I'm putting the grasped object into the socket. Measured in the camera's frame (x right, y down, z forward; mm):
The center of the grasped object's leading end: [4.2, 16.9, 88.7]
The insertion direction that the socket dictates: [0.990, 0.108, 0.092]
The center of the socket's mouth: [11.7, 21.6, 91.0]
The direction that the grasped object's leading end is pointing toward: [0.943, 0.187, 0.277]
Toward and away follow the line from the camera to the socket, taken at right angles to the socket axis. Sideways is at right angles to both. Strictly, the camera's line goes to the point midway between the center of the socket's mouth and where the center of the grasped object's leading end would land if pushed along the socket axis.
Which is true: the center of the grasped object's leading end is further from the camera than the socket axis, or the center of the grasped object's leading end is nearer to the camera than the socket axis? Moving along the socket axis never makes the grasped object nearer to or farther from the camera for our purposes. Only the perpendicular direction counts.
nearer
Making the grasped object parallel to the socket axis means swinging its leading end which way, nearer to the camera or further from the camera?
nearer
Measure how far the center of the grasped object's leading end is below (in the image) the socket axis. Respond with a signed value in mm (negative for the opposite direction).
-3.4
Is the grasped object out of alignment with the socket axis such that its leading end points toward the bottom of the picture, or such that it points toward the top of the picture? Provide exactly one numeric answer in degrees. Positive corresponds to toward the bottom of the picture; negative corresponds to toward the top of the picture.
2.5
